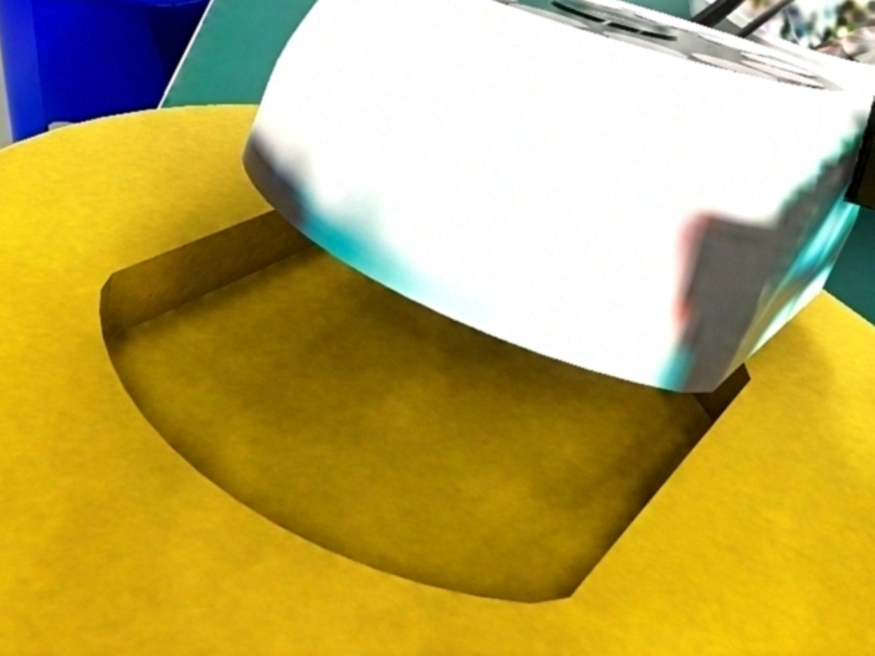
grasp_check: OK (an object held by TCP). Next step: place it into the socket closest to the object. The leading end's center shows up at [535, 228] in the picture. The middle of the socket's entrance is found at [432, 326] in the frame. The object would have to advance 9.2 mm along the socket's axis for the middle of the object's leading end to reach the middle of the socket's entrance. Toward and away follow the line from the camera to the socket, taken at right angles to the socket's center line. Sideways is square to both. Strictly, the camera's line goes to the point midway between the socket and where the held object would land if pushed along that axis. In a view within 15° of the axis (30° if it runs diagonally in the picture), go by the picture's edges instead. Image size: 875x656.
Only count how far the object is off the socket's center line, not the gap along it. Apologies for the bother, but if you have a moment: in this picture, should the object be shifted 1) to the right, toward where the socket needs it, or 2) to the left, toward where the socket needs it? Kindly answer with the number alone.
2
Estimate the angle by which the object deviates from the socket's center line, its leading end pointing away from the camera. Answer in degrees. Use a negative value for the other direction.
-8
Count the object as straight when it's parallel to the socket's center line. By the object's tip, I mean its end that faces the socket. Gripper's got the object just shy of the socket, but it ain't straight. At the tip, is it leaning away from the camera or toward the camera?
Toward
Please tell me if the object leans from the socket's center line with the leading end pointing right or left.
Left
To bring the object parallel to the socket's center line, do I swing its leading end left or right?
Right
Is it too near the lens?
No
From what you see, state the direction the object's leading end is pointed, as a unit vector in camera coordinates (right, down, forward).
[-0.24, 0.91, 0.33]
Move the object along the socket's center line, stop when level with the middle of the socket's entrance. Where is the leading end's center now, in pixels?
[516, 285]
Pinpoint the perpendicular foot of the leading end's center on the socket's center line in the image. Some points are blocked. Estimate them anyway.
[450, 264]
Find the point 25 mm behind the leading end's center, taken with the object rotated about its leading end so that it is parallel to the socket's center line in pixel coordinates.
[592, 53]
